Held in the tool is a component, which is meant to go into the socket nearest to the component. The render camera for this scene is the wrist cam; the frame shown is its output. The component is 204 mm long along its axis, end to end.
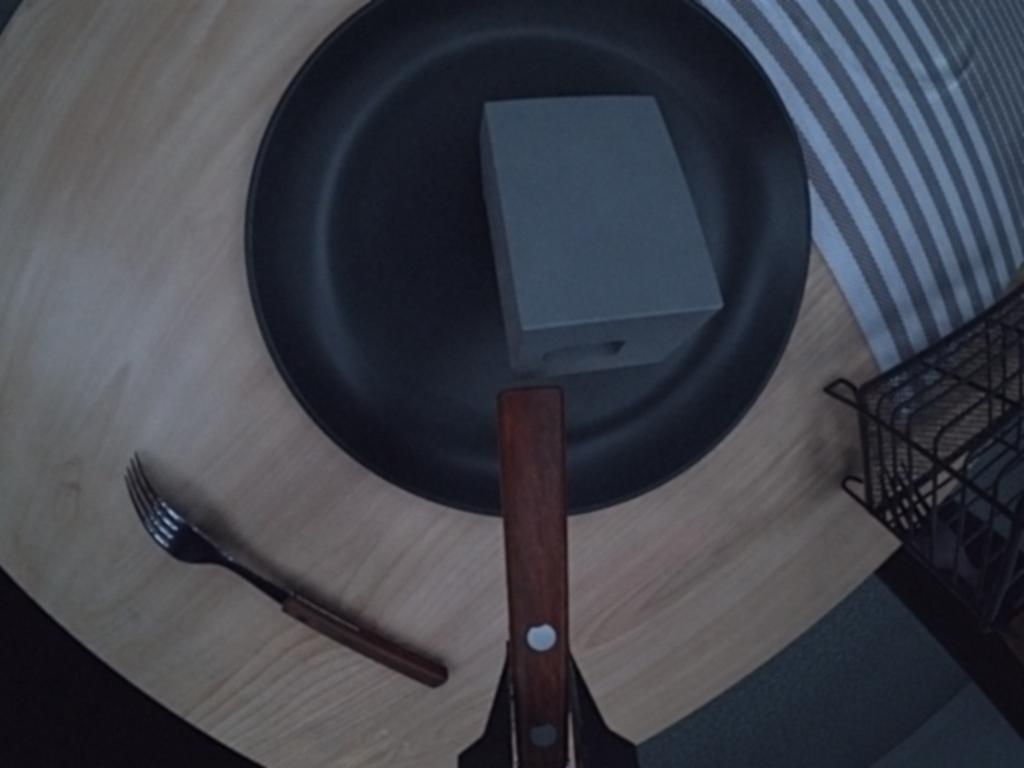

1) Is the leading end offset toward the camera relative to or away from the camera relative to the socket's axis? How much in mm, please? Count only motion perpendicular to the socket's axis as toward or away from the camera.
Away, 8 mm
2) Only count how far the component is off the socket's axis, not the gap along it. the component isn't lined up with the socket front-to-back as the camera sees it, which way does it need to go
forward, toward the camera
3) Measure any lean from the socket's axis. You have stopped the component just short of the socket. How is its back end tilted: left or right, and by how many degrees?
Left, 6°
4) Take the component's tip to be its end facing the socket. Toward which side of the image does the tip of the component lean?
Right
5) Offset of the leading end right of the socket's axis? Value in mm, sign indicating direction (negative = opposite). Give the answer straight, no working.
-15
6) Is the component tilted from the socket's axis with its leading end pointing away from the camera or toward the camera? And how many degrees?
Away, 2°
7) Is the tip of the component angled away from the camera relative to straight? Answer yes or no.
yes
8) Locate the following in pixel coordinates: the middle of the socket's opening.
(582, 352)
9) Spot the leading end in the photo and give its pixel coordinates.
(529, 389)
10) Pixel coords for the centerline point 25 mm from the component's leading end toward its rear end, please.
(533, 487)
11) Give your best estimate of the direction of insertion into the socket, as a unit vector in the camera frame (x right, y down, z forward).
[-0.14, -0.97, 0.21]
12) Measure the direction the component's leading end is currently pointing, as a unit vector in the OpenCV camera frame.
[-0.03, -0.97, 0.23]
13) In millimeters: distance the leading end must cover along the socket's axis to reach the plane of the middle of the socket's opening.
5 mm
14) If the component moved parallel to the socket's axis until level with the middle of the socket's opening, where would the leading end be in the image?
(526, 369)
